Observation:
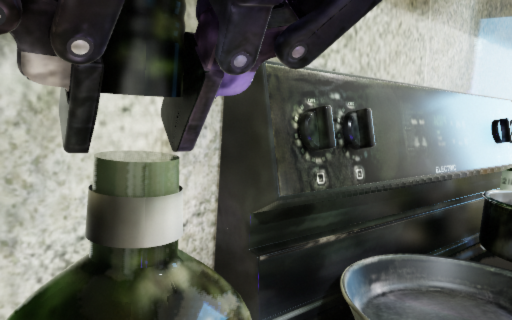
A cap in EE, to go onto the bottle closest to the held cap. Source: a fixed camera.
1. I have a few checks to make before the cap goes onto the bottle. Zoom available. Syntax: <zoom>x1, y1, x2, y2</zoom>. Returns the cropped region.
<zoom>0, 0, 250, 250</zoom>
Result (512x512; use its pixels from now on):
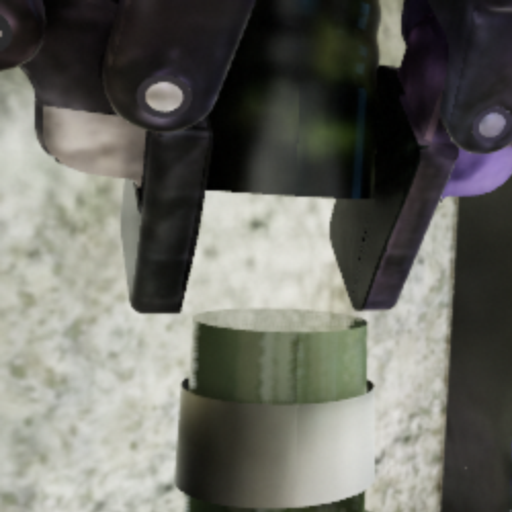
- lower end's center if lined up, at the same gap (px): (286, 193)
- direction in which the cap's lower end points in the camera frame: [-0.07, 0.98, 0.16]
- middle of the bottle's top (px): (282, 319)
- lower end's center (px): (276, 192)
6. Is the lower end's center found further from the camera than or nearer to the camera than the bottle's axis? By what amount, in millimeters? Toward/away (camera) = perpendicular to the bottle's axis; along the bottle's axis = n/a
Can't tell exactly from this view: probably between 2.0 mm nearer and 9.0 mm further. A closer look or another angle would help.
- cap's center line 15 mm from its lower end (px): (279, 95)
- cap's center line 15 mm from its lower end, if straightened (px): (279, 96)
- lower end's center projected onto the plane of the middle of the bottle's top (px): (273, 317)
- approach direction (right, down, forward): [-0.07, 0.99, 0.14]
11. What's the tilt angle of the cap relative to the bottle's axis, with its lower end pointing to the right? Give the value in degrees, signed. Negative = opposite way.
0
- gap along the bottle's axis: 20.1 mm
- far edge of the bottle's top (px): (282, 308)
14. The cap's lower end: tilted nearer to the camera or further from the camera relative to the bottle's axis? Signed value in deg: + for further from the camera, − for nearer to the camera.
1
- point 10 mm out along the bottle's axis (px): (284, 257)
